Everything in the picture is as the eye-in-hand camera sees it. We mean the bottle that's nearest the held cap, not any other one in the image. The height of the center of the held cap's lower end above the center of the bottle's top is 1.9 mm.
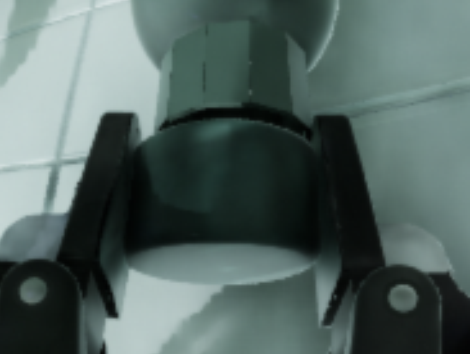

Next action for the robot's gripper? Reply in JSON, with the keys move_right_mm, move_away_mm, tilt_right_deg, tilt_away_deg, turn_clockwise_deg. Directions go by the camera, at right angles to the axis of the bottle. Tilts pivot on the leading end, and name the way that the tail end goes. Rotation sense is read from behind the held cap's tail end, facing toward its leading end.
{"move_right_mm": 1.6, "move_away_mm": -2.3, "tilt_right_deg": 0, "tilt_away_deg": 1, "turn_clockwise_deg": 0}
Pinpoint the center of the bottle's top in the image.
[233, 145]
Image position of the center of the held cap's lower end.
[225, 158]
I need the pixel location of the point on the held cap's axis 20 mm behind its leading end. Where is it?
[223, 250]
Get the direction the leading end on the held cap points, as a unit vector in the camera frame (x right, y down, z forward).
[0.06, -0.79, 0.62]
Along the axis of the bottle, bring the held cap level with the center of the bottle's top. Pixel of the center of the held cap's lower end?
[225, 150]
